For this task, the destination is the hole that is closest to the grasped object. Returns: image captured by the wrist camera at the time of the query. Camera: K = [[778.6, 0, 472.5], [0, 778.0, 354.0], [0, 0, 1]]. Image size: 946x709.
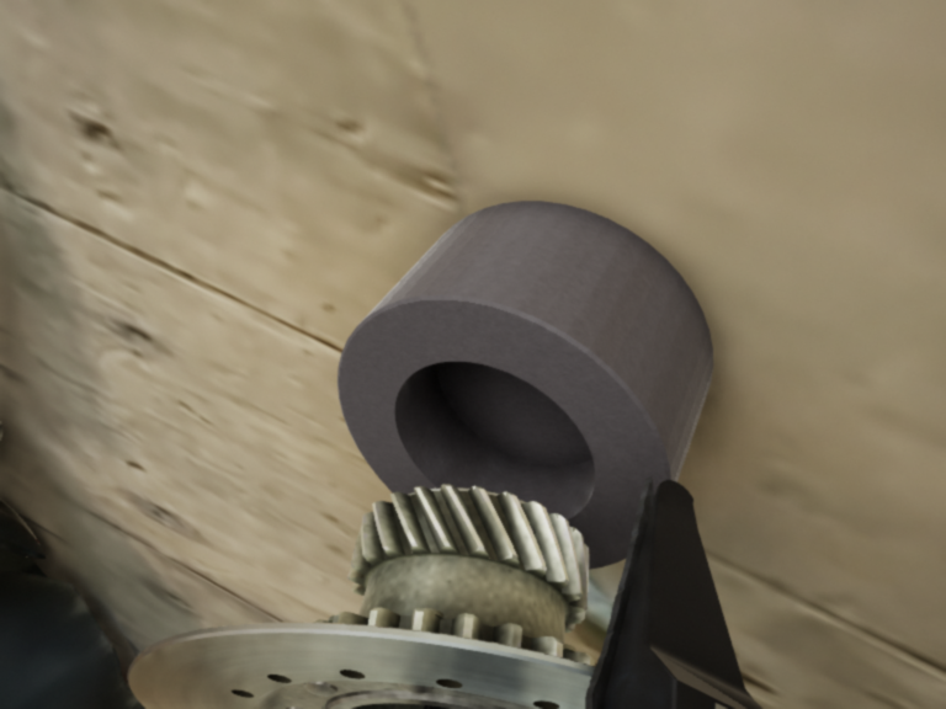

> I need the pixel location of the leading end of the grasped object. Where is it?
[475, 536]

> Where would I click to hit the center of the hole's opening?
[490, 449]

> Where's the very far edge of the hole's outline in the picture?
[460, 504]

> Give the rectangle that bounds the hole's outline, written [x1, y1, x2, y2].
[394, 362, 594, 526]

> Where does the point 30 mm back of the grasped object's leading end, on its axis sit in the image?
[453, 684]

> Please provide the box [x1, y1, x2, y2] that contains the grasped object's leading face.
[365, 477, 586, 584]

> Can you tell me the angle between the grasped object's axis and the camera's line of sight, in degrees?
64 degrees

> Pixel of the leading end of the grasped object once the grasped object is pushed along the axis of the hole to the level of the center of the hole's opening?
[510, 473]

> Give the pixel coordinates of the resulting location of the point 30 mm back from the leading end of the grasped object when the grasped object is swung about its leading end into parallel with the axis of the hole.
[406, 659]

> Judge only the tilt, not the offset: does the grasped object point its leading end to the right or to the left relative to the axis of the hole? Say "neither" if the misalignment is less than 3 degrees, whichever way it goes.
left

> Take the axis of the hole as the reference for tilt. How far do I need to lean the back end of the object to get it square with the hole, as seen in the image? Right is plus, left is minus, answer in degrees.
-19°

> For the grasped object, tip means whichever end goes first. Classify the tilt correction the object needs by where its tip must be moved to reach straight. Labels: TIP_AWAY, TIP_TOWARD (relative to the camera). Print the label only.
TIP_AWAY

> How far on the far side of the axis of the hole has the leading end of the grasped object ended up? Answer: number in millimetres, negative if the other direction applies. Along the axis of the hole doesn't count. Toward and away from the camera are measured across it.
+3.9

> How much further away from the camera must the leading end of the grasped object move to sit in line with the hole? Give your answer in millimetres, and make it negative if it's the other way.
-3.9
